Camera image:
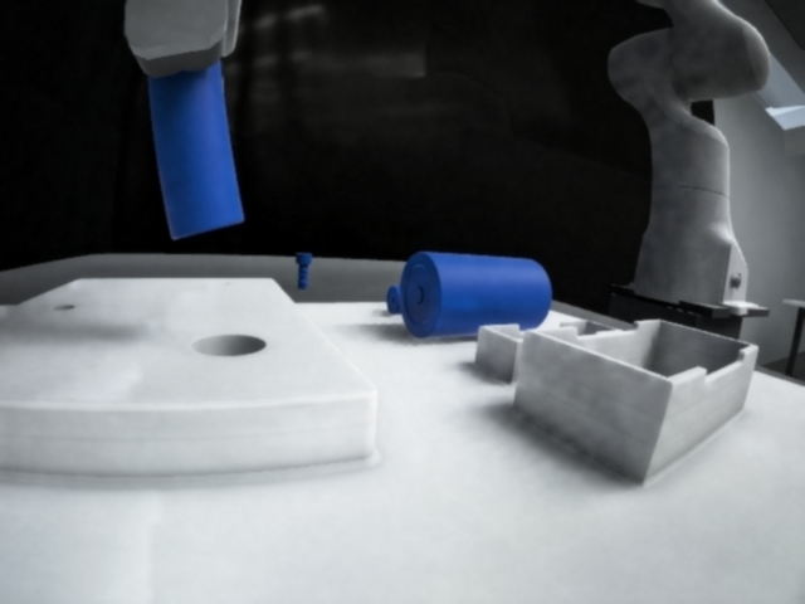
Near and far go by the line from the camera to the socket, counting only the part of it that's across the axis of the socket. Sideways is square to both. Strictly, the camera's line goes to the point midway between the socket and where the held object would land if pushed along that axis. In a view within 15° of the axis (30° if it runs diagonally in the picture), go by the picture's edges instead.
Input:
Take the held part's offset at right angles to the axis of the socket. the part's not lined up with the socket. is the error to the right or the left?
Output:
to the left
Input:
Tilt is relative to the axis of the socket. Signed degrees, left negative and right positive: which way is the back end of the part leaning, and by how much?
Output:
-15°
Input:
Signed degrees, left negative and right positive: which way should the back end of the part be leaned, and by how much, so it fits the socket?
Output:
+15°
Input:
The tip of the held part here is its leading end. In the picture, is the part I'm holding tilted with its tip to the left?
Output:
No
